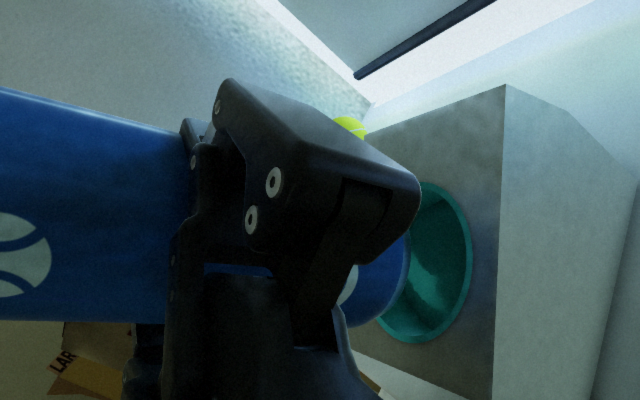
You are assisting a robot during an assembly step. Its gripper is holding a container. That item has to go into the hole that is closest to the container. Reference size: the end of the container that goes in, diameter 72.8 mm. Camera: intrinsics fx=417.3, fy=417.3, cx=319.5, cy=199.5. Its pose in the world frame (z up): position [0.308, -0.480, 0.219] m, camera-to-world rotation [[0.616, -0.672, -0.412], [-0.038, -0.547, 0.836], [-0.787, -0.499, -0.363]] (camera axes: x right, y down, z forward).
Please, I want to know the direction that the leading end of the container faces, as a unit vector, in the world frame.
[0.18, 0.30, -0.94]
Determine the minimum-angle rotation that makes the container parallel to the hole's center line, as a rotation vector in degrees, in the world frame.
[-2, -2, -1]
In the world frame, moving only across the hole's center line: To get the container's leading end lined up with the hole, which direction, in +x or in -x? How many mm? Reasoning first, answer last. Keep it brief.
Move down in the image ≈ -0.6 mm, along [-0.69, -0.63, -0.35]
Move away from the camera ≈ -3.6 mm, along [-0.69, 0.73, 0.04]
x: -0.6 × -0.69 + -3.6 × -0.69 = 2.9 mm
=> 2.9 mm +x
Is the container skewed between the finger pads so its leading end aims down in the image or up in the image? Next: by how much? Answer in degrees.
0 deg
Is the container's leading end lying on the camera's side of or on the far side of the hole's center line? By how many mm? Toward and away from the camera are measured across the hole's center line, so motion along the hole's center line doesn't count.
3.6 mm to the far side
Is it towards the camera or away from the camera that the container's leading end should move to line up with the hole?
Towards
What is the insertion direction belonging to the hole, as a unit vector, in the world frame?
[0.23, 0.27, -0.93]
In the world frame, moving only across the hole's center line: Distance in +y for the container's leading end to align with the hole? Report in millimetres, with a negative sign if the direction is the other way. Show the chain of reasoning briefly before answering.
Move down in the image ≈ -0.6 mm, along [-0.69, -0.63, -0.35]
Move away from the camera ≈ -3.6 mm, along [-0.69, 0.73, 0.04]
y: -0.6 × -0.63 + -3.6 × 0.73 = -2.2 mm
=> -2.2
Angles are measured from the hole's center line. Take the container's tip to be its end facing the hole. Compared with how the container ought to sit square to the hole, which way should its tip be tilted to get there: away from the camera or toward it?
Toward it
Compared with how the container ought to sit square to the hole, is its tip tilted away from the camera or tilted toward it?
Away from the camera
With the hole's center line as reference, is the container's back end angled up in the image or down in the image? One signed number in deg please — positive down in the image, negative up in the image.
-1
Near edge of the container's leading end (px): [413, 261]
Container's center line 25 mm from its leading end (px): [328, 250]
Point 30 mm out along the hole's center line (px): [362, 253]
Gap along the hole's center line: 23.3 mm
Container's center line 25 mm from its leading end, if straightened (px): [327, 250]
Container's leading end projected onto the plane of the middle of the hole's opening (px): [404, 260]
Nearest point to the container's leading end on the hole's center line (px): [373, 255]
